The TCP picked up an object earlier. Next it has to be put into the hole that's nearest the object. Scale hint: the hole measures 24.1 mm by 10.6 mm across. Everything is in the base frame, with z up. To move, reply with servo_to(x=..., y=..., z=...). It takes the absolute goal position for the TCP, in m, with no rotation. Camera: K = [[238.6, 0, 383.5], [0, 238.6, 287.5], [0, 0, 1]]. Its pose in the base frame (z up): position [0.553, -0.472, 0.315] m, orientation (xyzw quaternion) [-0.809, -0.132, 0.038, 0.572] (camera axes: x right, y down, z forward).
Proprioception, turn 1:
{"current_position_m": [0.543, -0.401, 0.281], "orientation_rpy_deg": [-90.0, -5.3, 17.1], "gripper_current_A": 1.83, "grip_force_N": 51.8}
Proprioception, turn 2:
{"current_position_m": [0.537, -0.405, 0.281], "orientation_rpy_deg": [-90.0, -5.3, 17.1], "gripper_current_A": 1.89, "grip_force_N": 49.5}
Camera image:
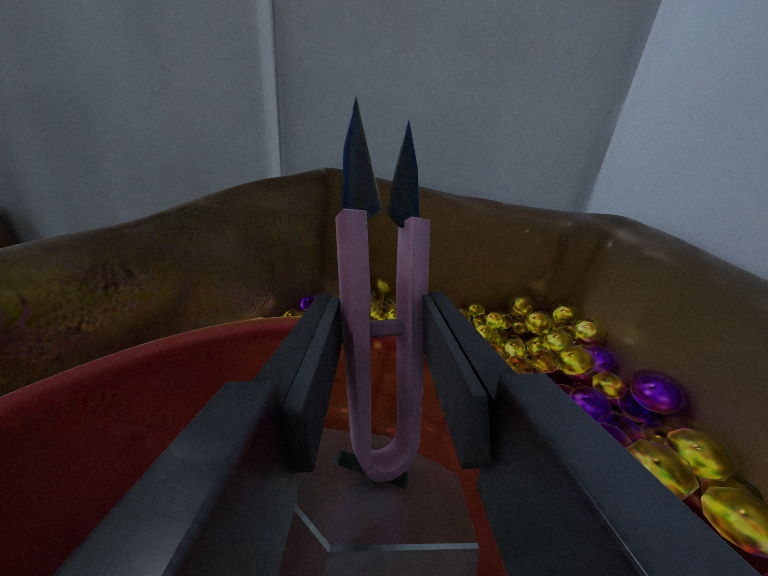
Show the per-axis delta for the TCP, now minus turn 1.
[-0.006, -0.004, 0.000]

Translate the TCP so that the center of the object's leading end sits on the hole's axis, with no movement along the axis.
servo_to(x=0.532, y=-0.403, z=0.280)

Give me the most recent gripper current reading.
1.89 A
